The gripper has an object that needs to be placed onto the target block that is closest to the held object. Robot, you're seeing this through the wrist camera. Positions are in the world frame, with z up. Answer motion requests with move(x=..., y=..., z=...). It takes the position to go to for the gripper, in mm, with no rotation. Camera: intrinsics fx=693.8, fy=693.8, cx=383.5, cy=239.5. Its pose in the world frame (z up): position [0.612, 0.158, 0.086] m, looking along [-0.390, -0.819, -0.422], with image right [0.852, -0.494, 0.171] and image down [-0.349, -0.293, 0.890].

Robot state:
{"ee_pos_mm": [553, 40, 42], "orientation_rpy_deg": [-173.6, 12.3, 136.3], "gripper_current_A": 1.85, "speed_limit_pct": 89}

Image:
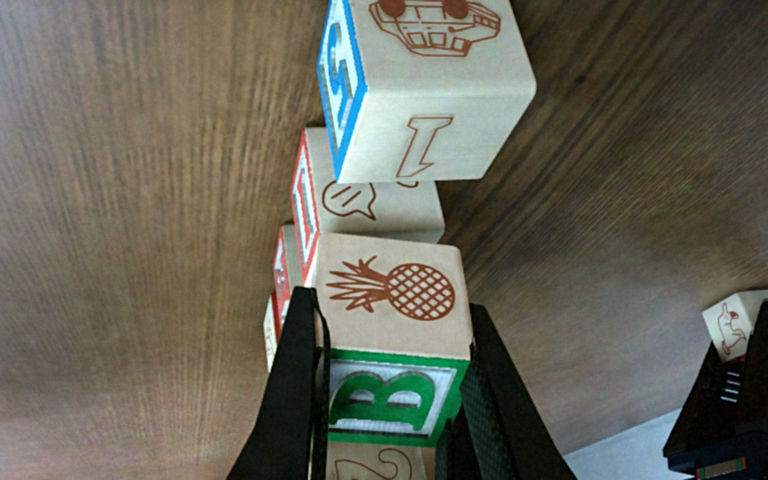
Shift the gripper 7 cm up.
move(x=553, y=40, z=112)
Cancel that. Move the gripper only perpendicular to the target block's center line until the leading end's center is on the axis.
move(x=547, y=29, z=42)
